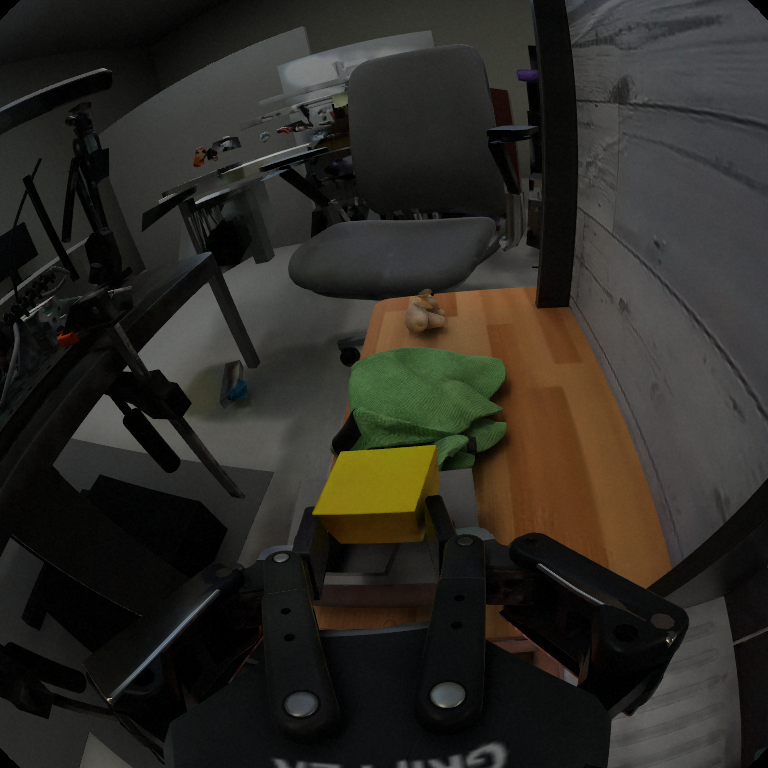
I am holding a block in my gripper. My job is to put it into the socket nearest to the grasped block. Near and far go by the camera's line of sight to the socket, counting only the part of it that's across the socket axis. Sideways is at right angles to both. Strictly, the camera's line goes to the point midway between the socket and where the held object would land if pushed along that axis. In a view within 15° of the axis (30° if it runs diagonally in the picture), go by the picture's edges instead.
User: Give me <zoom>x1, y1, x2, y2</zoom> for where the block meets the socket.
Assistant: <zoom>240, 400, 560, 720</zoom>
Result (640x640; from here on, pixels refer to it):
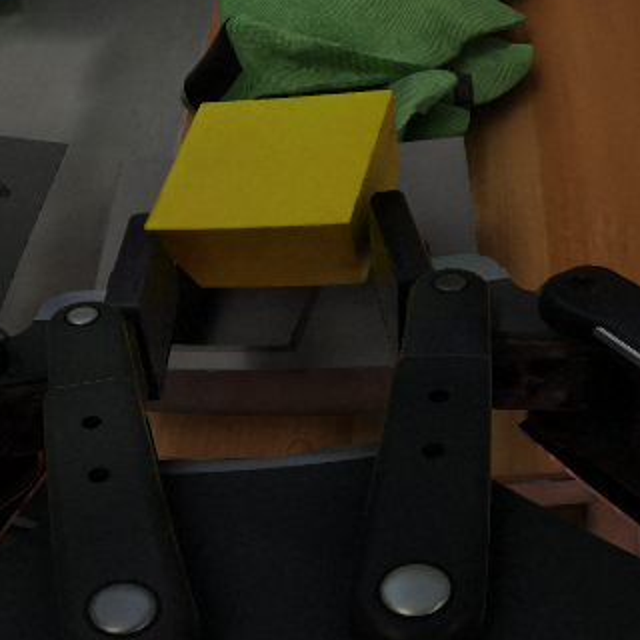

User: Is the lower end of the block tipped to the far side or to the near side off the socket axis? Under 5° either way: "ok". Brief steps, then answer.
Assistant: Lower end at (301, 231)
30 mm back along its center line: (278, 183)
If it were straight, that would be at (275, 164)
The difference has a component of 17.9 px to the near side
At about 4.02 px/mm, that's 17.9 / 4.02 = 4.5 mm
Its upper end leans asin(4.5 / 30) = 9° that way, so its lower end points to the far side
=> Far side

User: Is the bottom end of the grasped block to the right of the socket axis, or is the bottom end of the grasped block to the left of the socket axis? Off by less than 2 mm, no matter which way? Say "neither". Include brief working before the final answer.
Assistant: Lower end at (301, 231), socket at (233, 294)
Gap along the axis ≈ 21.4 mm
Pushed straight in, it lands at (315, 268)
Its miss has a component of 85.2 px right
Scale that way ≈ 3.81 px/mm
Offset = 85.2 / 3.81 = 22.4 mm
=> Right

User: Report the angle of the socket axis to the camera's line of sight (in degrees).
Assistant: 28

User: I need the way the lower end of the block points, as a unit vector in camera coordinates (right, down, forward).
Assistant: [0.17, 0.63, 0.75]

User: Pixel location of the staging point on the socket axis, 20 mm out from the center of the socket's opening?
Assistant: (212, 262)
